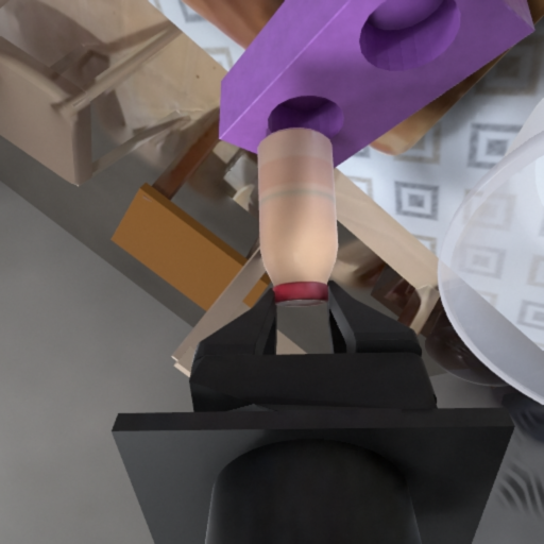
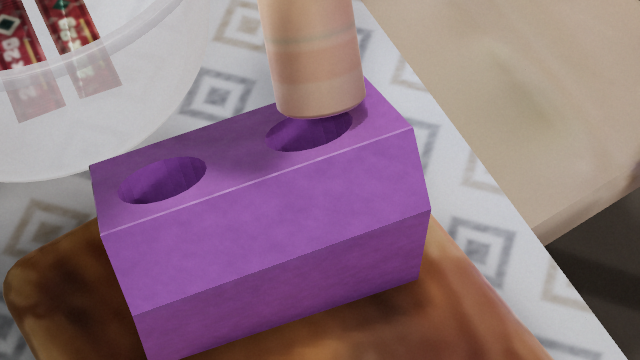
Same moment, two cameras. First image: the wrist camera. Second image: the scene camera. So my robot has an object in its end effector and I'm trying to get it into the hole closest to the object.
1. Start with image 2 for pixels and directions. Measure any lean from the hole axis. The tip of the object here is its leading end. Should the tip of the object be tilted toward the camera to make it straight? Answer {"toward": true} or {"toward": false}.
{"toward": false}

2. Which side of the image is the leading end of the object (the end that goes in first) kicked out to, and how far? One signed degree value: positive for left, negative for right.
5°

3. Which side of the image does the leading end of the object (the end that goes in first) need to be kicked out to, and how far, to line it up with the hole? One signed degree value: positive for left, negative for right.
-5°

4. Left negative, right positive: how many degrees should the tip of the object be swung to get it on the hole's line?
5°

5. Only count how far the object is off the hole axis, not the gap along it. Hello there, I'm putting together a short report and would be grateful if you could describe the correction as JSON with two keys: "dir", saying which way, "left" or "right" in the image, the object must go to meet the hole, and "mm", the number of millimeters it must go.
{"dir": "left", "mm": 8}
